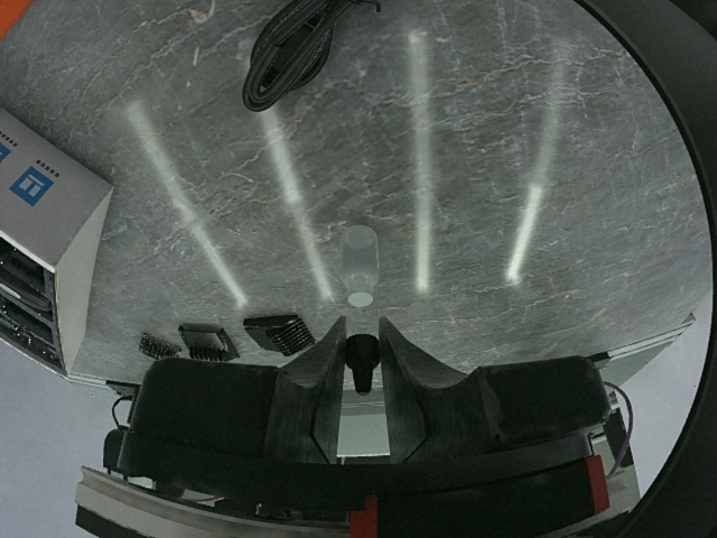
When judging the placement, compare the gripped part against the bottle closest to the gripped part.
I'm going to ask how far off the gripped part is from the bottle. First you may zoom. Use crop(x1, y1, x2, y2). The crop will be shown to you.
crop(280, 250, 430, 400)
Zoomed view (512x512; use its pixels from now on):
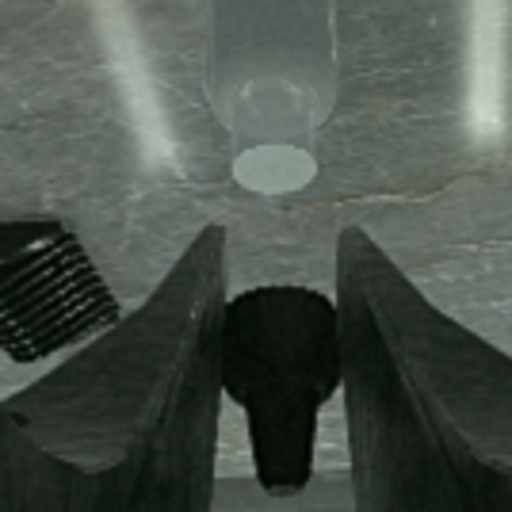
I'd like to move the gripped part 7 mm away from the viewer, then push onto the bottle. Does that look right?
No. That move goes the wrong way. Shift the gripped part 7 mm toward the viewer. Then slide it straight on.
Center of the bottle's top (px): [274, 169]
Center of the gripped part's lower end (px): [279, 312]
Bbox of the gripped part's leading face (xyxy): [222, 284, 336, 337]
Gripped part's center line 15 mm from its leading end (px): [282, 414]
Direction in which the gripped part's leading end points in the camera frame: [-0.02, -0.75, 0.66]
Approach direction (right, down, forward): [-0.01, -0.75, 0.66]
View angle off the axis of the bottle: 54°
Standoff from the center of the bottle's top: 18 mm
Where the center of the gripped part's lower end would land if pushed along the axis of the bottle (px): [276, 199]
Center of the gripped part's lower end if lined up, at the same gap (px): [276, 284]
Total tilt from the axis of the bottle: 0°
